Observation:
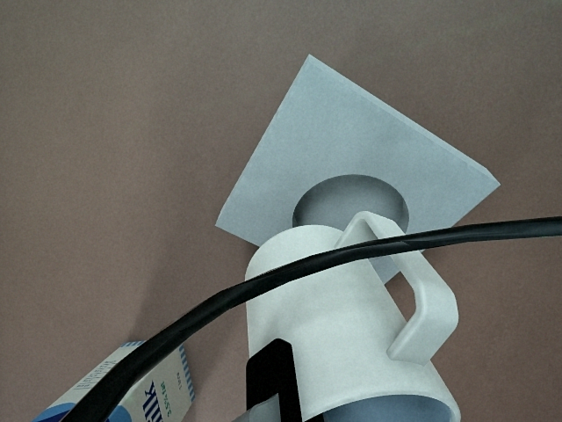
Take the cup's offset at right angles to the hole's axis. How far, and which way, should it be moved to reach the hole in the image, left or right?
30.9 mm right
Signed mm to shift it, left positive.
-30.9 mm
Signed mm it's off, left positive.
30.9 mm
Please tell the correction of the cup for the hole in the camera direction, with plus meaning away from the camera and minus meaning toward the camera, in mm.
-13.1 mm
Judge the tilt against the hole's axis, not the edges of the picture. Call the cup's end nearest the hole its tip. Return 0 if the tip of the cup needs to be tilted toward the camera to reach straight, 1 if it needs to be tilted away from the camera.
0
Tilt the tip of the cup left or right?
Right
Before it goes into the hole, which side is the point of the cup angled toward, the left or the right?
It's angled toward the left.
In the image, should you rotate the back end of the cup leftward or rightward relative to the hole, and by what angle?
Leftward, 14°
